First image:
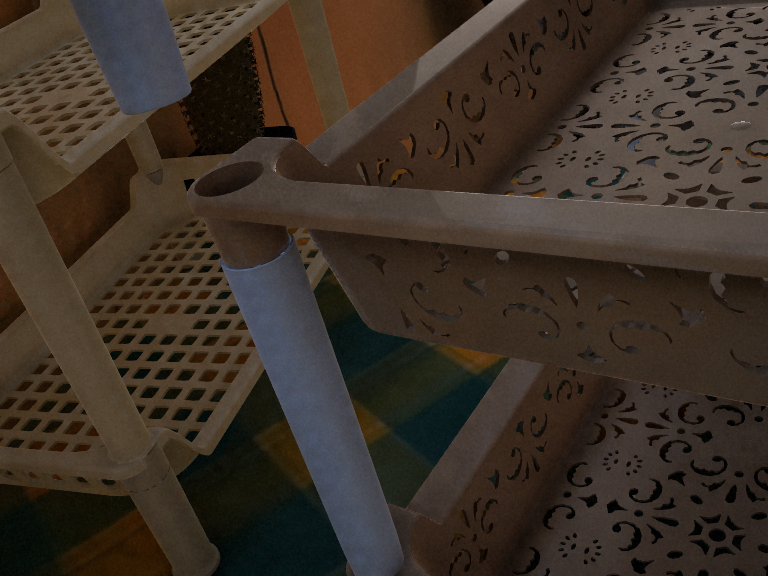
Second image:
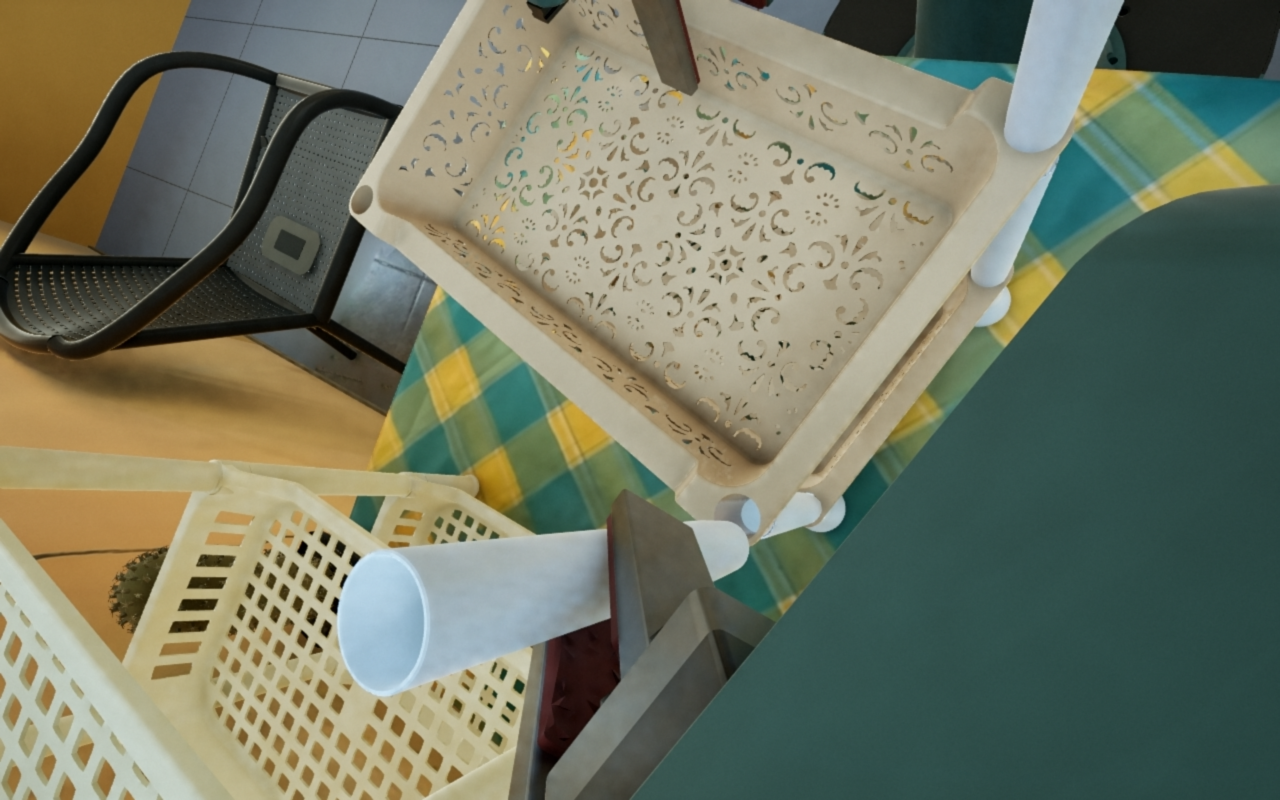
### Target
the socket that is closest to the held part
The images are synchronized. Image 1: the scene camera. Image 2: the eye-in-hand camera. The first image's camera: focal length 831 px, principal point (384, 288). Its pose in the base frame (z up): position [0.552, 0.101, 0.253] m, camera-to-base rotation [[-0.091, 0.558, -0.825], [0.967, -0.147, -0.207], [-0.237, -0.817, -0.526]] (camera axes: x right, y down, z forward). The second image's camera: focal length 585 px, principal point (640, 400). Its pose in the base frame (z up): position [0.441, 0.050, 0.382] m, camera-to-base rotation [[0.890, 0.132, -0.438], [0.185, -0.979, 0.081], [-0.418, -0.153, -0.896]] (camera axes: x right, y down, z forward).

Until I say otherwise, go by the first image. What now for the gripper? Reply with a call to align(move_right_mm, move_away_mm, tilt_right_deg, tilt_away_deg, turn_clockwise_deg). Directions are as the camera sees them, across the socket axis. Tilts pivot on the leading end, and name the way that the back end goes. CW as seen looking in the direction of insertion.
align(8.3, 0.6, 0, -5, 0)
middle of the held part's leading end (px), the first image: (157, 101)
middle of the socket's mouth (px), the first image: (229, 178)
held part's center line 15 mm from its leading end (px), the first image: (129, 30)
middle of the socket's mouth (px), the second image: (736, 517)
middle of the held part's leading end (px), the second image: (725, 546)
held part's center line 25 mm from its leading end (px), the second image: (691, 553)
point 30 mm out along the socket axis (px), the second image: (709, 520)
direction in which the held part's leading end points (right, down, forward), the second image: [0.50, 0.13, 0.86]
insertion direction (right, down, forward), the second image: [0.42, 0.15, 0.90]
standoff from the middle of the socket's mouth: 21.5 mm
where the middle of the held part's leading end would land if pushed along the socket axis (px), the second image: (743, 541)
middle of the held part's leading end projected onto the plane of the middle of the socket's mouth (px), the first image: (194, 192)
